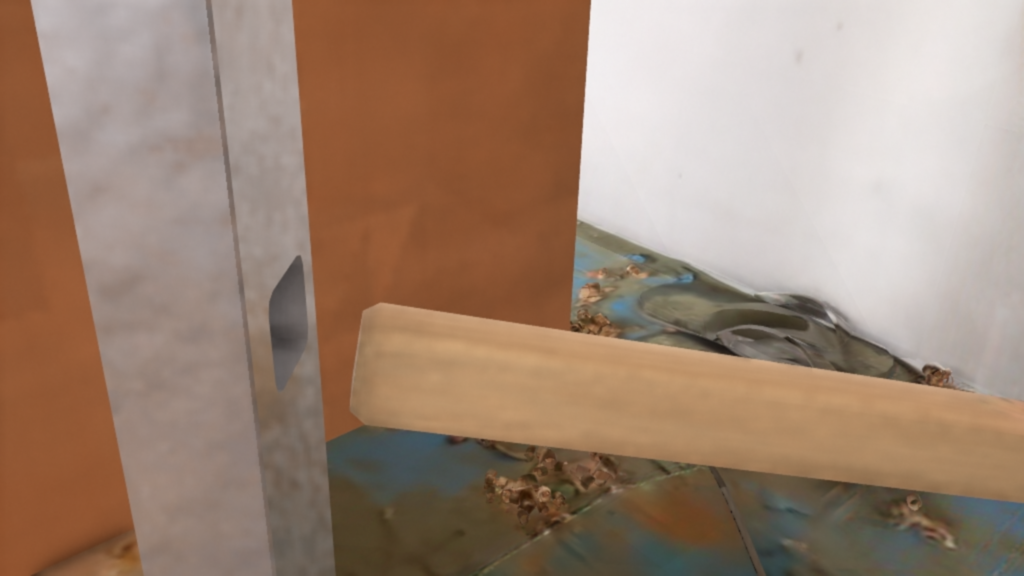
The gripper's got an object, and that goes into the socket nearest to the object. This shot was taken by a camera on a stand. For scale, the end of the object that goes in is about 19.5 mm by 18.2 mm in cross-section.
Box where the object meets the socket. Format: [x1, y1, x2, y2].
[160, 86, 650, 576]
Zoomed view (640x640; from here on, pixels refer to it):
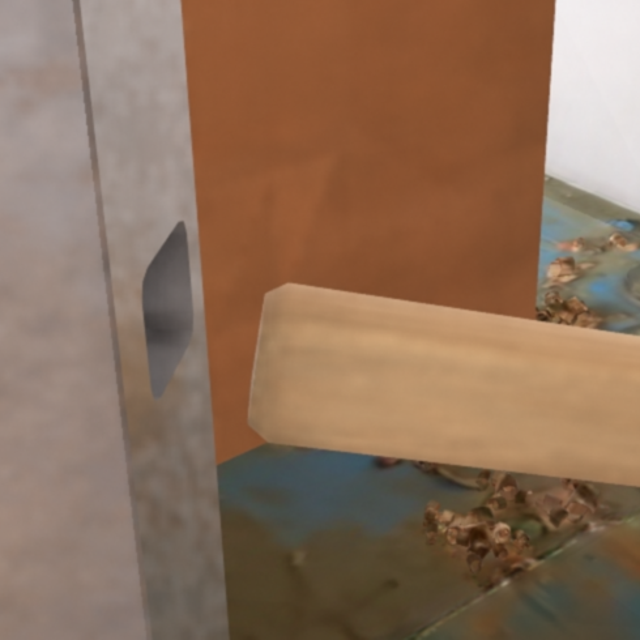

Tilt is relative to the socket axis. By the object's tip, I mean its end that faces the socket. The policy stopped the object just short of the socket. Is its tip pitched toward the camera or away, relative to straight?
Its tip is pitched toward the camera.

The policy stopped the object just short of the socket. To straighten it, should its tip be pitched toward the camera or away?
Its tip should be pitched away from the camera.

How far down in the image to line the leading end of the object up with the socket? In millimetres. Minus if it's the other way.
-6

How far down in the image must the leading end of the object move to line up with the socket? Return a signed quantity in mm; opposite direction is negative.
-6

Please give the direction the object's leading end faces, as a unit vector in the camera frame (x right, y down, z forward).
[-0.97, -0.15, -0.18]

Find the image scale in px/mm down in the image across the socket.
7.6

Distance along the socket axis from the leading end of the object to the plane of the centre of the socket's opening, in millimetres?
10 mm

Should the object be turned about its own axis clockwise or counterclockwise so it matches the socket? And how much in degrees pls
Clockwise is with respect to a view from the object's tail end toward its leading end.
counterclockwise, 7°

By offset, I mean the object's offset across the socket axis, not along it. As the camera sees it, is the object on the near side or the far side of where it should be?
the far side

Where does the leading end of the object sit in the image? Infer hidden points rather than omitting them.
[256, 357]

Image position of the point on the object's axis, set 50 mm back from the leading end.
[599, 403]

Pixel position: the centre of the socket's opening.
[169, 308]

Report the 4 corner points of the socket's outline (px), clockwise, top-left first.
[185, 211], [195, 333], [153, 411], [139, 278]

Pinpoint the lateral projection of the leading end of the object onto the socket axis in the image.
[245, 312]

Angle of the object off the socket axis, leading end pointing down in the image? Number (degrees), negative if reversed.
-5

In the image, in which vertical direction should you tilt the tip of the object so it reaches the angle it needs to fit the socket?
Down

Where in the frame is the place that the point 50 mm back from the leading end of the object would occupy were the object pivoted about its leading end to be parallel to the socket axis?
[618, 378]

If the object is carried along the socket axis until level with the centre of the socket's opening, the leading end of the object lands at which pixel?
[184, 353]

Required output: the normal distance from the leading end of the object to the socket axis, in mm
11 mm
